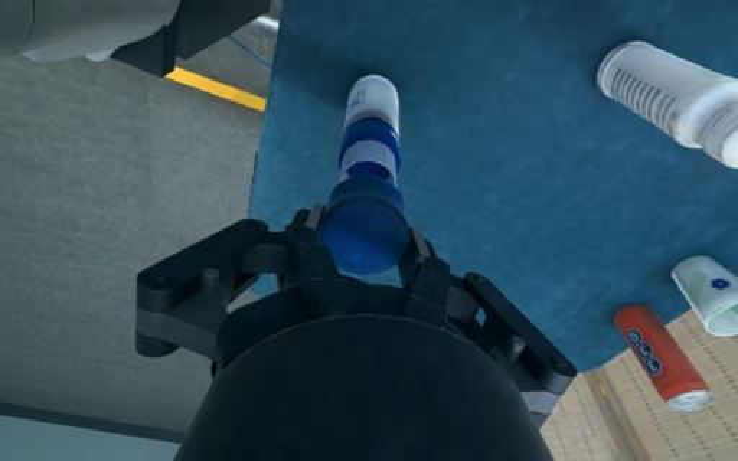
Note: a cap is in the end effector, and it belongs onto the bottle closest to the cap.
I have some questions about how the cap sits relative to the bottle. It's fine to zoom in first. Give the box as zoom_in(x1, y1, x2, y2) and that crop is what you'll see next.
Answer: zoom_in(260, 140, 420, 300)
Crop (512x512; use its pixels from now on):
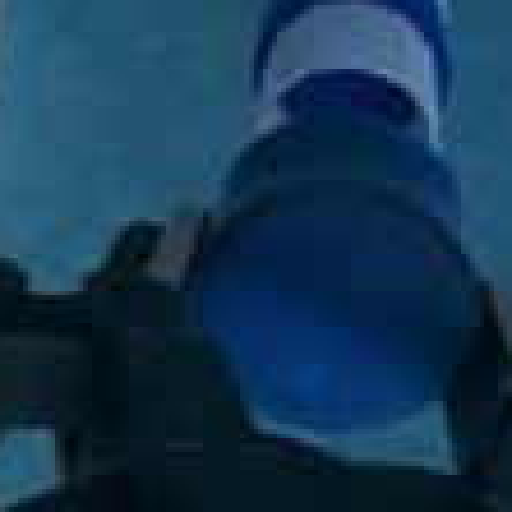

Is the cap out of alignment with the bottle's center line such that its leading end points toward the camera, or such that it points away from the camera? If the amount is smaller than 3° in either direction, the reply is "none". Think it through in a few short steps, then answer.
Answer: Leading end at [340, 226]
30 mm back along its center line: [334, 317]
If it were straight, that would be at [333, 333]
The difference has a component of 15.4 px toward the camera
At about 4.55 px/mm, that's 15.4 / 4.55 = 3.4 mm
Its tail end leans asin(3.4 / 30) = 7° that way, so its leading end points away from the camera
Answer: away
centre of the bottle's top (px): [346, 144]
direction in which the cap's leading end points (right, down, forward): [0.03, -0.54, 0.84]
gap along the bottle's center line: 33.7 mm
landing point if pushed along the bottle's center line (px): [346, 132]
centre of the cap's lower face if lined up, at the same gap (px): [340, 239]
